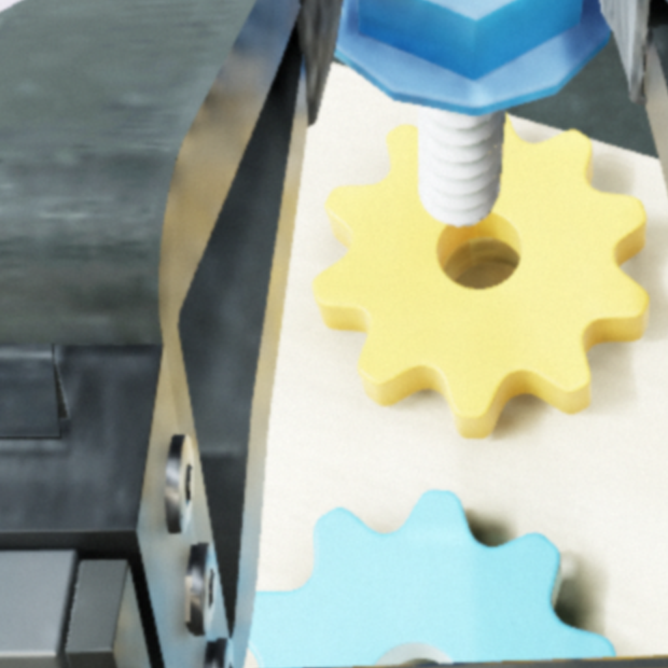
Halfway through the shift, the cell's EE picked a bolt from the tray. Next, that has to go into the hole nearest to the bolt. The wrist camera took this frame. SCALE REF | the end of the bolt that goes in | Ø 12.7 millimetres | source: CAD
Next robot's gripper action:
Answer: Tilt the bolt's rear end 5 degrees left, pivoting on its leading end. Move the bolt 1.5 mm right and 7.9 mm away from the camera. Then push it straight in.
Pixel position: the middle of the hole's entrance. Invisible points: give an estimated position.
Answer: (479, 248)
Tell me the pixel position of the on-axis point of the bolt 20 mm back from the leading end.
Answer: (461, 111)
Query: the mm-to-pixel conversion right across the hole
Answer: 6.3
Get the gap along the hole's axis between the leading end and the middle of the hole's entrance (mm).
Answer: 33.3
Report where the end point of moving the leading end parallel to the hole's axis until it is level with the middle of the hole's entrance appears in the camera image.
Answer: (477, 296)
